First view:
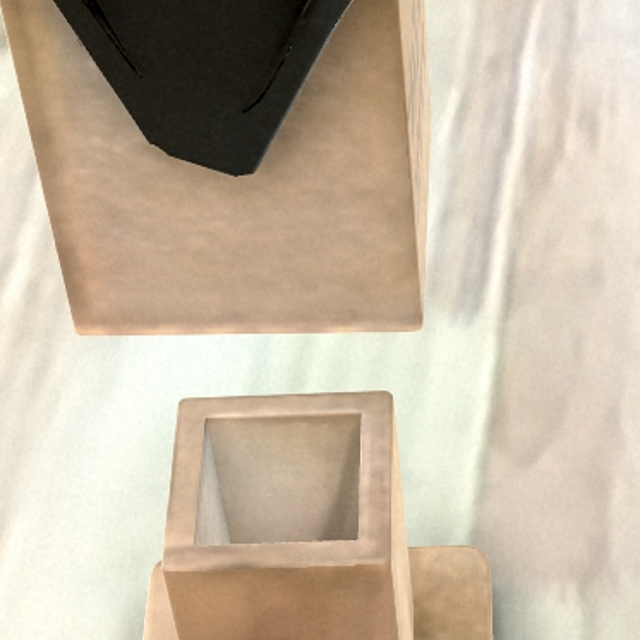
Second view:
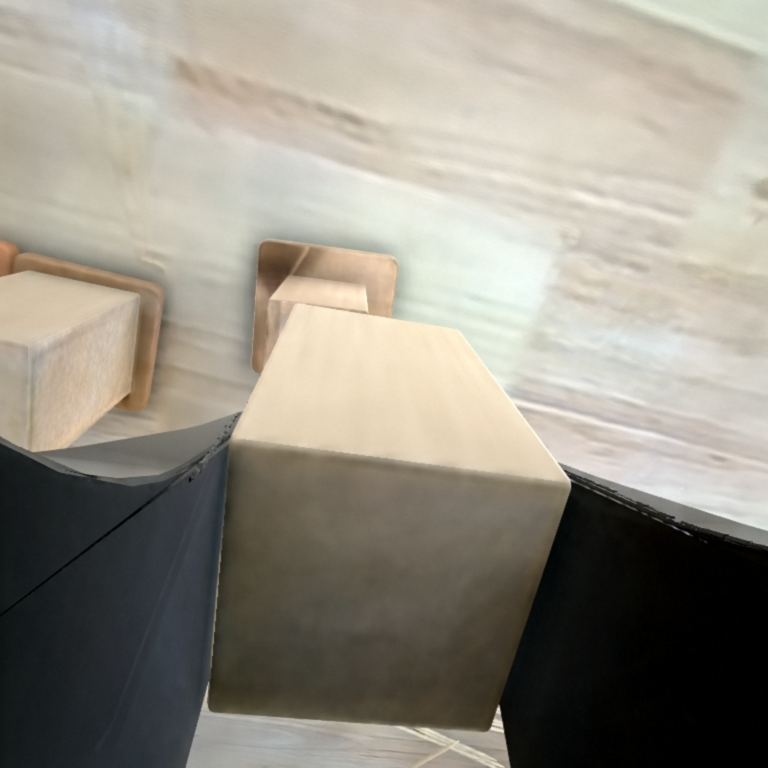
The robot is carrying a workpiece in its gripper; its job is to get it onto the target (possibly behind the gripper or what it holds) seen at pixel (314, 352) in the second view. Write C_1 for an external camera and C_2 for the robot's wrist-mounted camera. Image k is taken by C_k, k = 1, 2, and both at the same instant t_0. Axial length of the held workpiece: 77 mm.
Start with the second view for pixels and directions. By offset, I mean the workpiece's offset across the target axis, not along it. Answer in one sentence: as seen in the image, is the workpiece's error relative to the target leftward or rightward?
Its error is rightward.

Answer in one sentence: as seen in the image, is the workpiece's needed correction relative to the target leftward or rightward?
Its needed correction is leftward.

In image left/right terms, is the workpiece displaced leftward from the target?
No
